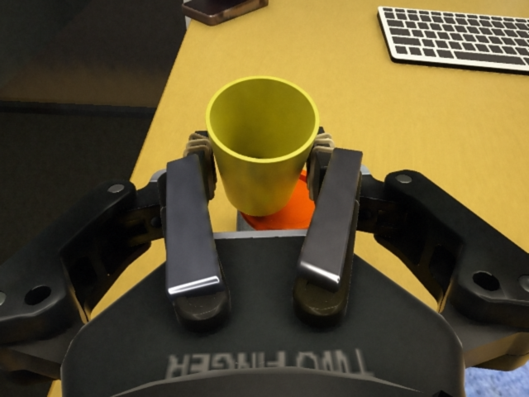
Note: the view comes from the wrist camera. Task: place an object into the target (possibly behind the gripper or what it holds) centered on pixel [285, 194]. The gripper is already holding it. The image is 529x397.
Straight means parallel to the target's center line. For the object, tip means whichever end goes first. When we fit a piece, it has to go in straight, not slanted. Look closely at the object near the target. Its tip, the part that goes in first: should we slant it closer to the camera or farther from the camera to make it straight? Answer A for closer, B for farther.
A
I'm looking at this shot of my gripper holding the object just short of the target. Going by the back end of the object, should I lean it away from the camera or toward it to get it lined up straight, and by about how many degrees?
Away from the camera, 13°
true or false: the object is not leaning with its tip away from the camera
false
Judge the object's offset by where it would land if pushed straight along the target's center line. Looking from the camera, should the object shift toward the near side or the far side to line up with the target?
Far side
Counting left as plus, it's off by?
14.5 mm
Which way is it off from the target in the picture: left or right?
Left
